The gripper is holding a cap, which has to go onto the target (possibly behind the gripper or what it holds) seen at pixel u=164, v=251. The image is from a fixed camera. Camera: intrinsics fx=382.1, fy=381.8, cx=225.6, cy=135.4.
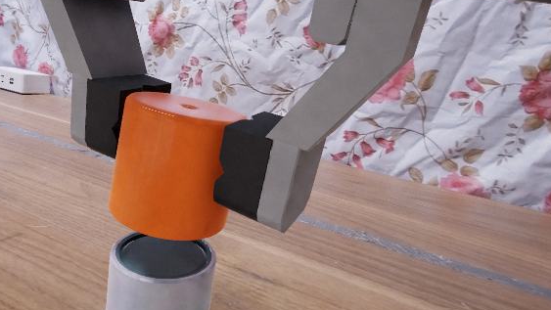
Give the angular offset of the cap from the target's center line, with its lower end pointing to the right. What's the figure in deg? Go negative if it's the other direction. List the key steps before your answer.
Lower end at x=168, y=209
20 mm back along its center line: x=185, y=125
If it were straight, that would be at x=177, y=123
The difference has a component of 8.2 px to the right
At about 4.68 px/mm, that's 8.2 / 4.68 = 1.8 mm
Its tail end leans asin(1.8 / 20) = 5° that way, so its lower end points to the left
=> -5
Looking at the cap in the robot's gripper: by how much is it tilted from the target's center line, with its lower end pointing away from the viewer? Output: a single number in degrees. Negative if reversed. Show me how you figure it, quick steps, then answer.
If it were straight, the cap would be seen about 66° from end-on
It's seen about 65° from end-on
Its tail end leans 66 - 65 = 1° toward the viewer, so its lower end points away from the viewer
=> 1
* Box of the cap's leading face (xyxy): [108, 185, 225, 240]
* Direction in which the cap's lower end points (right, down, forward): [-0.22, 0.95, 0.22]
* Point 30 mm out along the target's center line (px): x=177, y=125
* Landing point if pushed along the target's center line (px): x=164, y=251
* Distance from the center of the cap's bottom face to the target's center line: 0.1 mm
